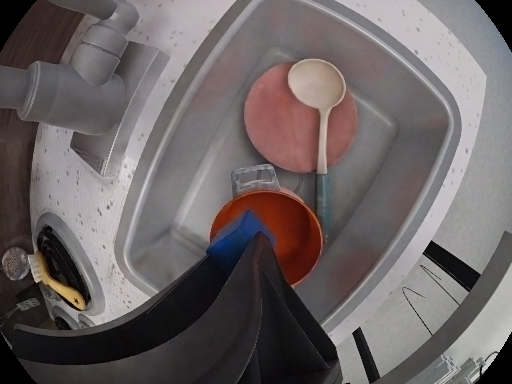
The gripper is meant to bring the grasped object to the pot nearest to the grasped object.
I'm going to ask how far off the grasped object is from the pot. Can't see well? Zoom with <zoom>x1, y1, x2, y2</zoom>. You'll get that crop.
<zoom>150, 110, 390, 350</zoom>
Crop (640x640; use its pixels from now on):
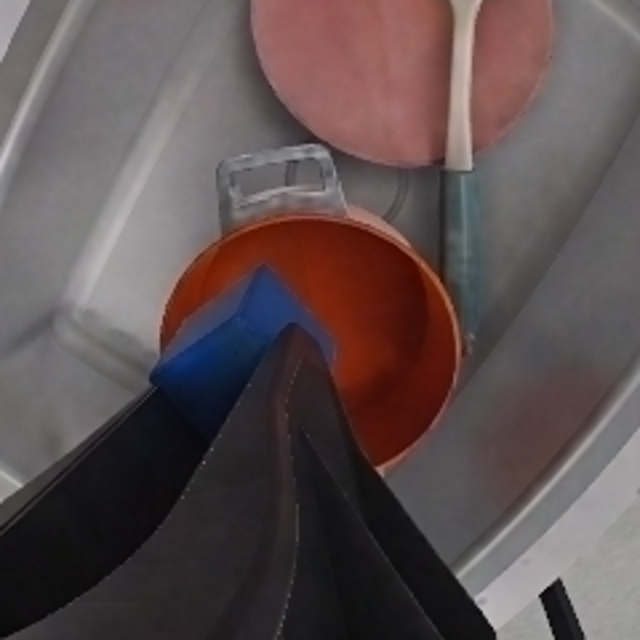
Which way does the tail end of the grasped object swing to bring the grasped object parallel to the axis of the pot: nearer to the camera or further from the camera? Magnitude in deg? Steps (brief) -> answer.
If it were straight, the grasped object would be seen about 24° from end-on
It's seen about 32° from end-on
Its tail end leans 32 - 24 = 8° further from the camera, so its leading end points nearer to the camera
Final answer: 8° nearer
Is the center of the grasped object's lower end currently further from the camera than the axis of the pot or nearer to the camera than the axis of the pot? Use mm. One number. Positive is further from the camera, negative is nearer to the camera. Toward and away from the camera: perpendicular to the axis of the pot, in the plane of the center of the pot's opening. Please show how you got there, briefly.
Leading end at (260, 331), pot at (308, 365)
Gap along the axis ≈ 8.8 mm
Pushed straight in, it lands at (264, 318)
Its miss has a component of 37.6 px nearer to the camera
Scale that way ≈ 3.35 px/mm
Offset = 37.6 / 3.35 = 11.2 mm
Final answer: -11.2
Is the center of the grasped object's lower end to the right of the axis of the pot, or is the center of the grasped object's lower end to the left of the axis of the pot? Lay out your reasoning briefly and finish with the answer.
Leading end at (260, 331), pot at (308, 365)
Gap along the axis ≈ 8.8 mm
Pushed straight in, it lands at (264, 318)
Its miss has a component of 52.7 px to the left
Scale that way ≈ 3.71 px/mm
Offset = 52.7 / 3.71 = 14.2 mm
Final answer: left
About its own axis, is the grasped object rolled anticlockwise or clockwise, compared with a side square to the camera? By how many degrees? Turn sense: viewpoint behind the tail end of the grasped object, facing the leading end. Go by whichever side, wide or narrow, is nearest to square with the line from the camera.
31° clockwise
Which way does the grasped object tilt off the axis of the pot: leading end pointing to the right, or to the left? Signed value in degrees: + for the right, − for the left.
2
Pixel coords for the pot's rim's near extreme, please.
(339, 222)
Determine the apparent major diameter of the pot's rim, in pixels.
291
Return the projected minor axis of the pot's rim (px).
260
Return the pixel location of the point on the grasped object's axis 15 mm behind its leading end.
(247, 363)
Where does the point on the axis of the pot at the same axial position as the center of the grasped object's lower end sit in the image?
(306, 380)
